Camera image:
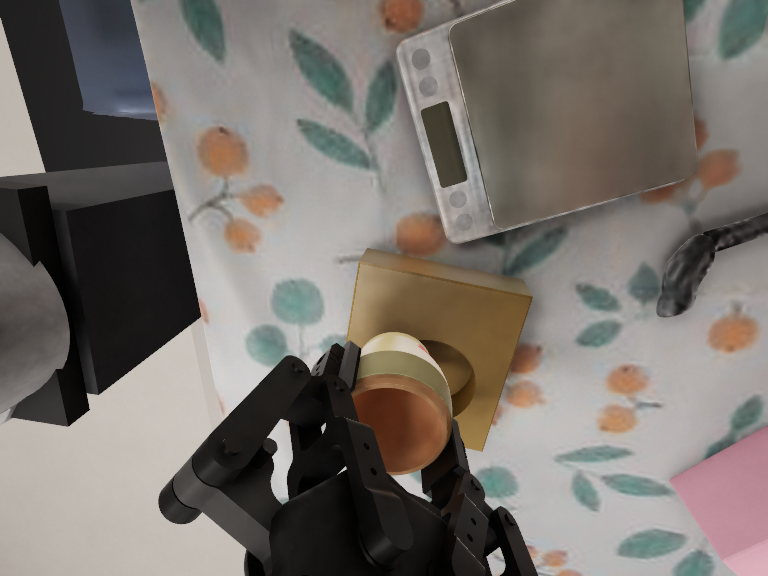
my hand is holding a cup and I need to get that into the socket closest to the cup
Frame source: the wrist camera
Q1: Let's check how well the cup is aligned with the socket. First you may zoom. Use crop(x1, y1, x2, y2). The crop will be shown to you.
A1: crop(270, 200, 520, 450)
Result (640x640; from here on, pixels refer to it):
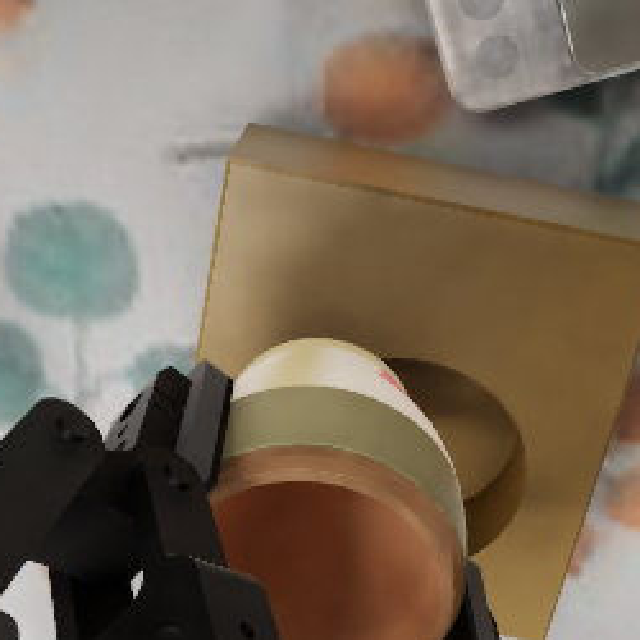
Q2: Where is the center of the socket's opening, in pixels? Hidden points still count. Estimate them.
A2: (402, 468)
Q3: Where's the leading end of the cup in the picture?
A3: (319, 417)
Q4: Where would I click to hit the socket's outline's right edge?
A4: (525, 485)
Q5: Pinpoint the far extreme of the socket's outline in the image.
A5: (388, 569)
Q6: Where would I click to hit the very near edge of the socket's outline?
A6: (416, 359)
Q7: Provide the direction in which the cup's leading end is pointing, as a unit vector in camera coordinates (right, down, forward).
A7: [0.07, -0.38, 0.92]
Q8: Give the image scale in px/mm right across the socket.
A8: 4.4
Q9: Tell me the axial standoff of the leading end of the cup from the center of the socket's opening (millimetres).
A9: 5.2
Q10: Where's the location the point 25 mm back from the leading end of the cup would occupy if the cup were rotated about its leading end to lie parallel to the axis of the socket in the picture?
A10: (307, 480)
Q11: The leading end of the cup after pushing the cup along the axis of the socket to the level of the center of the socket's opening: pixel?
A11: (321, 405)
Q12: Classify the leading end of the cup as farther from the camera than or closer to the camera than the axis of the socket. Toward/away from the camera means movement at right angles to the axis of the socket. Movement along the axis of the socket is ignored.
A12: closer
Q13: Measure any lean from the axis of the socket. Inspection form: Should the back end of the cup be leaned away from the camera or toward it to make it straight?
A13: The back end should be leaned 2° toward the camera.
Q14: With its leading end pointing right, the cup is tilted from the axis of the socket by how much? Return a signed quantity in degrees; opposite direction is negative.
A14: -3
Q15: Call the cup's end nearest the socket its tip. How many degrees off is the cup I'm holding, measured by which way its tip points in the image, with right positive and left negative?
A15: -3°
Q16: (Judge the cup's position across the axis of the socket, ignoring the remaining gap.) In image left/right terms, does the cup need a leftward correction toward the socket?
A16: No
